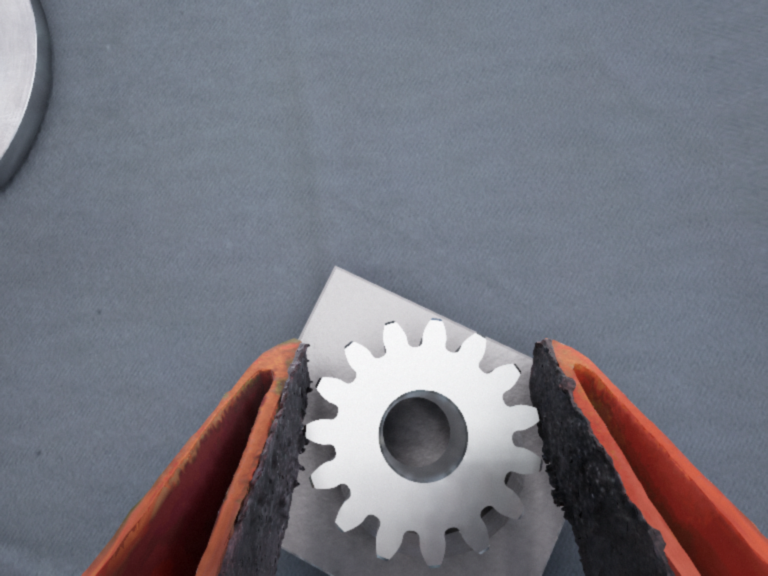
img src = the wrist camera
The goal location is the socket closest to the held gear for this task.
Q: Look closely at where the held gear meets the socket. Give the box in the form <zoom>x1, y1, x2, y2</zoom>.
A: <zoom>100, 106, 570, 576</zoom>
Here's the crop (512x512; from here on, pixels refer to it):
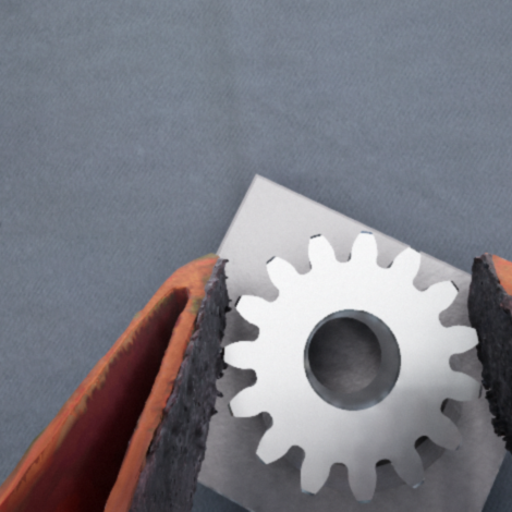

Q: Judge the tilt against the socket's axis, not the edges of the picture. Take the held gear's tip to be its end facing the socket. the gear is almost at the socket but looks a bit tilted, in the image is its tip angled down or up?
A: its tip is angled down.

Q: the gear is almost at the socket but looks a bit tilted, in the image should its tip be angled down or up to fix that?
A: its tip should be angled up.

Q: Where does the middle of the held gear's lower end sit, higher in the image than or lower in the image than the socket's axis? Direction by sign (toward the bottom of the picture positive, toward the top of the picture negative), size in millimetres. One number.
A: -6.8

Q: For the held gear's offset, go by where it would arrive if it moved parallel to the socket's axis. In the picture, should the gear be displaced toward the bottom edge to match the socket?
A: Yes

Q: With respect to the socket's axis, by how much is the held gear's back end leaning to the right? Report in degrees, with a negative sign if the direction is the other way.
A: 3

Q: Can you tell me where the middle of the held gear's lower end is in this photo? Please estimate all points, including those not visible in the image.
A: (344, 354)

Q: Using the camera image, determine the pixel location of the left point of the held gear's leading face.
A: (242, 353)

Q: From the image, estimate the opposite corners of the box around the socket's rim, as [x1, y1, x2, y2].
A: [257, 281, 462, 493]

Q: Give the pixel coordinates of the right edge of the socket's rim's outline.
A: (463, 385)

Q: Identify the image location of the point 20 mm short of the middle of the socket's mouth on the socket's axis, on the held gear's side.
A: (361, 405)

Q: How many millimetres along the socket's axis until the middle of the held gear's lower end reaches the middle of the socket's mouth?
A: Unclear from nearly end-on: roughly 3 to 17 mm. A side view would settle it.

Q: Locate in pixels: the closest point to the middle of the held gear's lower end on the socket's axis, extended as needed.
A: (359, 389)

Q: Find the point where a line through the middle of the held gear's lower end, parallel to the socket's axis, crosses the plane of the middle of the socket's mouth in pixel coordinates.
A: (344, 351)

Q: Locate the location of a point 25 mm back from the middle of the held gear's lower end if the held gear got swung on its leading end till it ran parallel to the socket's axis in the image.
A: (343, 375)
